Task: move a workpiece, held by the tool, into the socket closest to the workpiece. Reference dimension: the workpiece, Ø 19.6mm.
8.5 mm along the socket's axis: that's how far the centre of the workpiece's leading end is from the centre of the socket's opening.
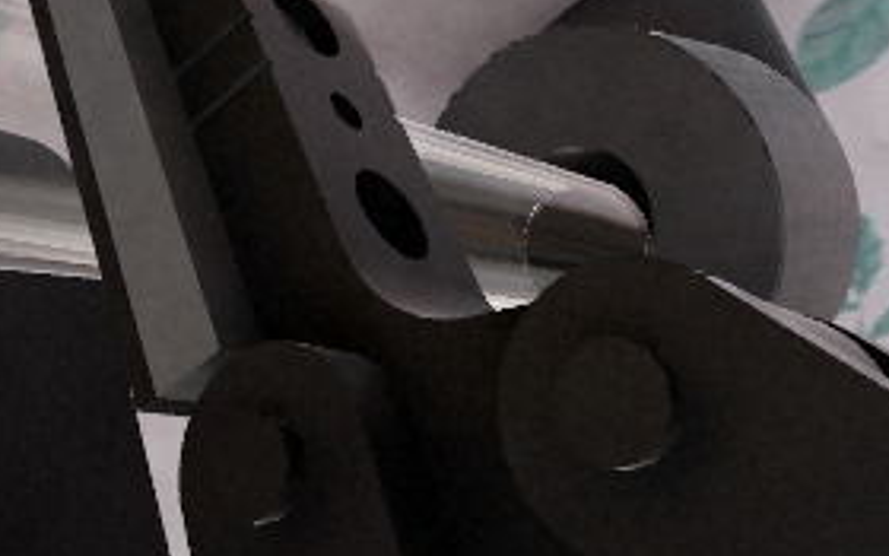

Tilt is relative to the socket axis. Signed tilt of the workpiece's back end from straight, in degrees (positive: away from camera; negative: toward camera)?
-2°
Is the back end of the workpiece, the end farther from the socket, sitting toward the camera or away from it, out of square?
Toward the camera
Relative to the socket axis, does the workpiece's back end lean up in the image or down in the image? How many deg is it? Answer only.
8° up
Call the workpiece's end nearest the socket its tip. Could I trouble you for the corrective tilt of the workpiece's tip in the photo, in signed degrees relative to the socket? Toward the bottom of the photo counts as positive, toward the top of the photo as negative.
-8°
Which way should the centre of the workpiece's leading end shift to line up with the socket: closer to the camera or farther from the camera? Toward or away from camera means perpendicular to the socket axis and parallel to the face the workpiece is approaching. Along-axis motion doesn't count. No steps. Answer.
Farther
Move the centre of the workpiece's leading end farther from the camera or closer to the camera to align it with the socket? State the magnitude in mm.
4.0 mm farther
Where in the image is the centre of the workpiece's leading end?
[584, 252]
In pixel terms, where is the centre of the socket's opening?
[581, 221]
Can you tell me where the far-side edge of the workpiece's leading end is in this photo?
[519, 257]
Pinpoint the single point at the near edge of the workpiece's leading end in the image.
[653, 246]
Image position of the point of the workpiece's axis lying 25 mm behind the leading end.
[496, 233]
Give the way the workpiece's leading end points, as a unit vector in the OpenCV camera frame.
[0.58, 0.24, 0.78]
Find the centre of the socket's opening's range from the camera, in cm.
18.5 cm
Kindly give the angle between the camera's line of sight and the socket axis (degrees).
26
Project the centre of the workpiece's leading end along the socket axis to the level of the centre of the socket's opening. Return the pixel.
[610, 248]
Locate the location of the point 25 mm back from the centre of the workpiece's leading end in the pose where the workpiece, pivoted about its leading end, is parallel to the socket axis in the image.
[492, 263]
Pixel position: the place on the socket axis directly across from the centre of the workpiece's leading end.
[554, 223]
